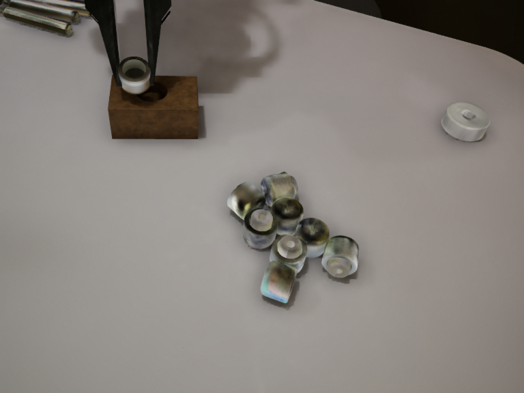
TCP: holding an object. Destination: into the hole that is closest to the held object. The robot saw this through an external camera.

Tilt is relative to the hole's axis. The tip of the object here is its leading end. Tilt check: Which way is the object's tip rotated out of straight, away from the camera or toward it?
The tip is rotated 17° away from the camera.

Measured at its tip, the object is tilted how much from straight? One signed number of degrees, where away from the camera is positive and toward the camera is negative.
+17°

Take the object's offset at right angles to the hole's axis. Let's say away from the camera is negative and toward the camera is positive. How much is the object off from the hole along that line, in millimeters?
+1.7 mm

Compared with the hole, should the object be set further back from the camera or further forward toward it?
Further back

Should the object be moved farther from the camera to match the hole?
Yes

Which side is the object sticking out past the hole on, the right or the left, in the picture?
left
